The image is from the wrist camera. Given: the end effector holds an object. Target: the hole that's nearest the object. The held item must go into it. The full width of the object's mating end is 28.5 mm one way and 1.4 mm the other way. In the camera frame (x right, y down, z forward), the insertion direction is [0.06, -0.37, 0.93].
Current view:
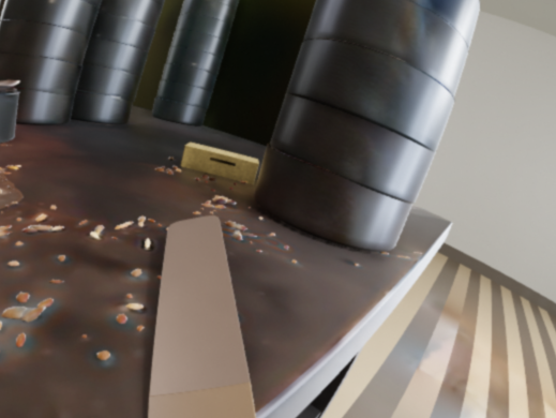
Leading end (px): [193, 219]
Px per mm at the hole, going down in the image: 0.8
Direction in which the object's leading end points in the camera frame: [-0.09, -0.49, 0.87]
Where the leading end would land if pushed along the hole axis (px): [221, 159]

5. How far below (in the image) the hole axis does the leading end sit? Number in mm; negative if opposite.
-3

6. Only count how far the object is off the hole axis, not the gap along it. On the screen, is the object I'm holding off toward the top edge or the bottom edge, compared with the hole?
top

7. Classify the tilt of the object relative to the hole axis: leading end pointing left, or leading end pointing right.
Left

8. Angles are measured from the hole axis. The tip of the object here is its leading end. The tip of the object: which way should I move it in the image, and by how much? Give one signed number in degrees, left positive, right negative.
-8°

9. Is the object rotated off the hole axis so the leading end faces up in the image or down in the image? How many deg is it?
7° up

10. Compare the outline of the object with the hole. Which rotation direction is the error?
Counterclockwise
